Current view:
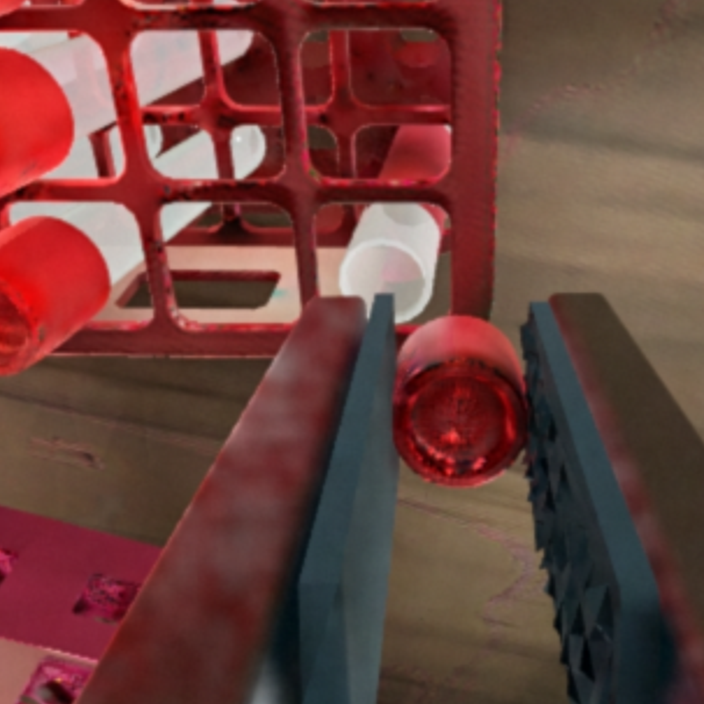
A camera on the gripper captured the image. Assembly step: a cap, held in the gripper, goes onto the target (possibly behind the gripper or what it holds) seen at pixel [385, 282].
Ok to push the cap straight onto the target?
No. Swing the cap's tail end 11 deg farther from the camera, pivoting on its leading end. Move the cap 0.010 m left and 0.006 m closer to the camera. Then guide it straight on.

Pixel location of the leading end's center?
(457, 375)

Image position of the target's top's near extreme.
(391, 237)

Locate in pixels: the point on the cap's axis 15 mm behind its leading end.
(459, 422)

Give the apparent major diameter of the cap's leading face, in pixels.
125 px

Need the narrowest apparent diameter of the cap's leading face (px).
118 px

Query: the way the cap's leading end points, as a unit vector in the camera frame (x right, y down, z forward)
[0.00, -0.34, 0.94]

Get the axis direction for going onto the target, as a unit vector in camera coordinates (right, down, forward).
[0.05, -0.51, 0.86]

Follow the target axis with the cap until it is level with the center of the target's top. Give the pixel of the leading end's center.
(459, 344)
